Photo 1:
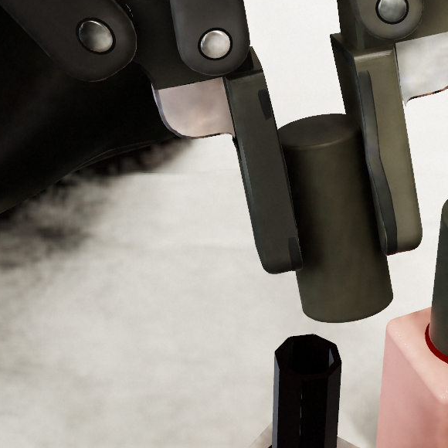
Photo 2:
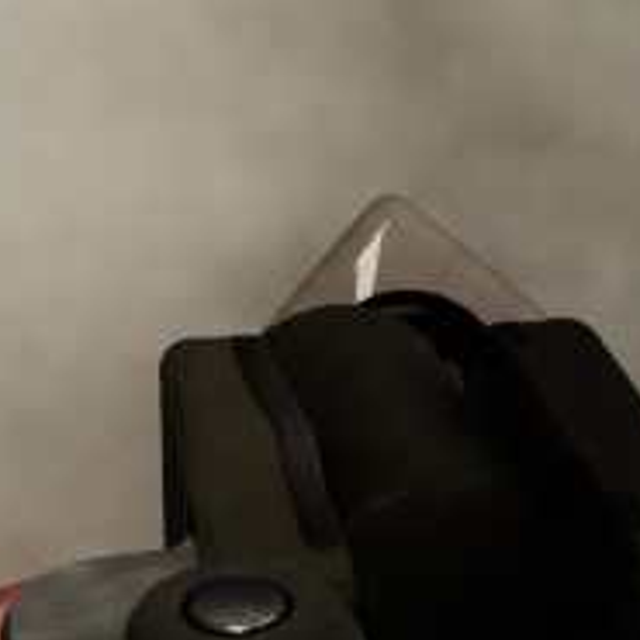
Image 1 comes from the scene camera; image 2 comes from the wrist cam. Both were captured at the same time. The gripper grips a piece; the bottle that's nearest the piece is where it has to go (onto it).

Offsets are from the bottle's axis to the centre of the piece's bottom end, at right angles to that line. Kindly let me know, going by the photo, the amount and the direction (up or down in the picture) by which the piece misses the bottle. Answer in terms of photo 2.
Down, 2 mm
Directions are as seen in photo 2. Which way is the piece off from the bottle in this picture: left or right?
left
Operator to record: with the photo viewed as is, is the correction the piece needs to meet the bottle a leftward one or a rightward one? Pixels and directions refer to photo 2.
Rightward
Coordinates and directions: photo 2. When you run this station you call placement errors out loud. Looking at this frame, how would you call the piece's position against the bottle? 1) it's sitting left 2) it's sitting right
1
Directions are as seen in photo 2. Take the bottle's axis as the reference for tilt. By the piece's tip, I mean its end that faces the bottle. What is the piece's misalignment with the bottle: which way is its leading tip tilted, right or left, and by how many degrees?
Left, 9 degrees
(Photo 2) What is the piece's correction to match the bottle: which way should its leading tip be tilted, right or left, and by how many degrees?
Right, 9 degrees
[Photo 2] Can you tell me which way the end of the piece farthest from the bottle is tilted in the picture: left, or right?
Right
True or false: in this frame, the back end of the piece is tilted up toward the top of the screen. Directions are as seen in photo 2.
False
